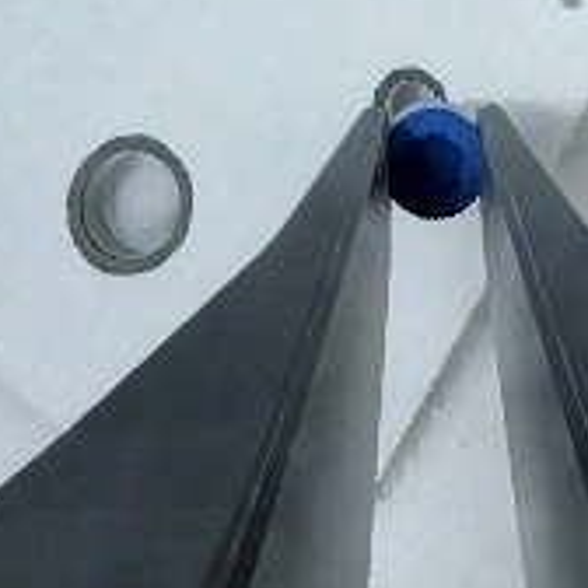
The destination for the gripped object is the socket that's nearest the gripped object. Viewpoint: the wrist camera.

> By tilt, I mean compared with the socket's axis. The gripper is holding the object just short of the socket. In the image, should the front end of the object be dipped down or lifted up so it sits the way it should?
down
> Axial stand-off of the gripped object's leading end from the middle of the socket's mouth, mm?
Can't tell exactly when looking along the axis: probably 1 to 18 mm. A look from the side would help.
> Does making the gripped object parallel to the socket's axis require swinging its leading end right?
yes
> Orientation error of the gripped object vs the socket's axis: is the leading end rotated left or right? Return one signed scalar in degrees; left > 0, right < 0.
5
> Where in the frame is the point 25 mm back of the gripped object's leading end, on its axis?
(434, 158)
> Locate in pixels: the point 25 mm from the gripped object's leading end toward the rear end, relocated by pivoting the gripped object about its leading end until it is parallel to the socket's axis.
(415, 139)
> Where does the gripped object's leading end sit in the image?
(434, 124)
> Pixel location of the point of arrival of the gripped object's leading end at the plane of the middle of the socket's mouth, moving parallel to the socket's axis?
(442, 119)
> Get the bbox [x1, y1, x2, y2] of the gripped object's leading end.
[406, 96, 462, 153]
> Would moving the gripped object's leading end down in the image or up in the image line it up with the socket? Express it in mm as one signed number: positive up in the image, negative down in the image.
1.8
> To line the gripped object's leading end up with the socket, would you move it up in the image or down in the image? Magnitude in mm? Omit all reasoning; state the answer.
up, 1.8 mm
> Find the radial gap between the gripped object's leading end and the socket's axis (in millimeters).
5.5 mm
